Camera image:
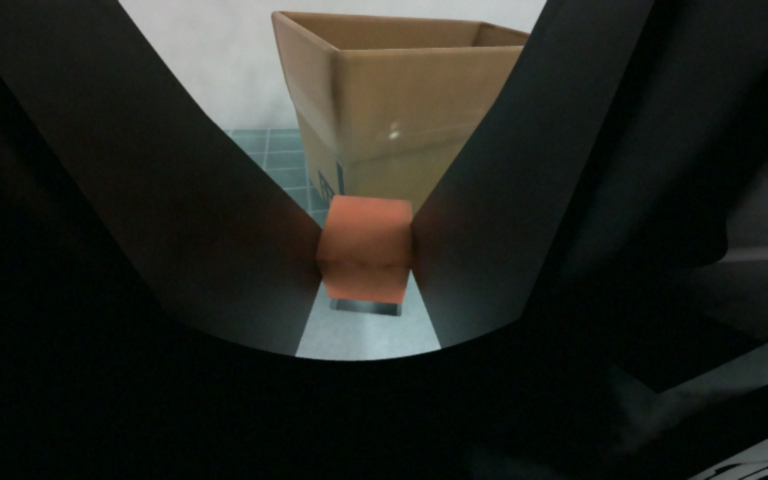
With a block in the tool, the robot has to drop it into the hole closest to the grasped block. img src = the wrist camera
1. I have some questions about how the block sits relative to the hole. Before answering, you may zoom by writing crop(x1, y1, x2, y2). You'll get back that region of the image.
crop(290, 190, 470, 370)
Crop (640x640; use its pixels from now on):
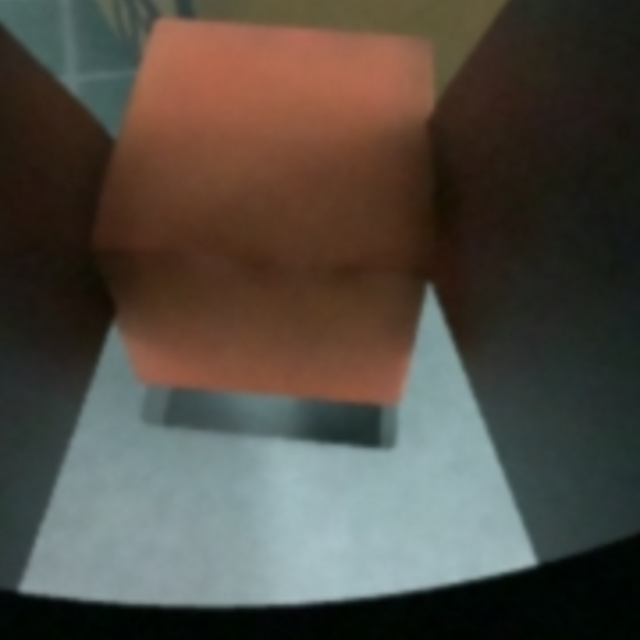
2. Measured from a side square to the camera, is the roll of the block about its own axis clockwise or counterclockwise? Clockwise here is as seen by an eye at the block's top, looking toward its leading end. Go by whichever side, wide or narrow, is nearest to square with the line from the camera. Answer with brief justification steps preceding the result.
Across its leading end, its midline runs from (162, 272) to (405, 292)
Square to the camera, that would run from (159, 289) to (404, 275)
So it's rolled about 9° clockwise
Answer: clockwise
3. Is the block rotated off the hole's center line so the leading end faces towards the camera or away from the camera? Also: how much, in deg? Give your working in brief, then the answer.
If it were straight, the block would be seen about 33° from end-on
It's seen about 30° from end-on
Its top leans 33 - 30 = 3° towards the camera, so its leading end points away from the camera
Answer: 3 deg away
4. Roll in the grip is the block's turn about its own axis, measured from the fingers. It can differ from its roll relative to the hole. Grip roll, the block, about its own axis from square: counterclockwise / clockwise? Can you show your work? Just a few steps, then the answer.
Across its leading end, its midline runs from (162, 272) to (405, 292)
Square in the fingers, that would run from (159, 287) to (404, 276)
So it's rolled about 8° clockwise
Answer: clockwise
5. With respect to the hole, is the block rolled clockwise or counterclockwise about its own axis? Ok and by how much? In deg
0 deg
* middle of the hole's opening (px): (282, 324)
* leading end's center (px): (283, 282)
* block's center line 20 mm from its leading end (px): (279, 203)
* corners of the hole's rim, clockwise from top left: (188, 219), (401, 243), (396, 451), (137, 423)
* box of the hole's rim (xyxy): [137, 219, 401, 451]
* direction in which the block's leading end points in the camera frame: [-0.03, 0.60, 0.80]
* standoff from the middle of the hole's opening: 12.6 mm
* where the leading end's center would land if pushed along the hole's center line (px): (280, 325)
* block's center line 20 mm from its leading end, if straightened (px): (288, 196)
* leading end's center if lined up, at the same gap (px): (285, 281)
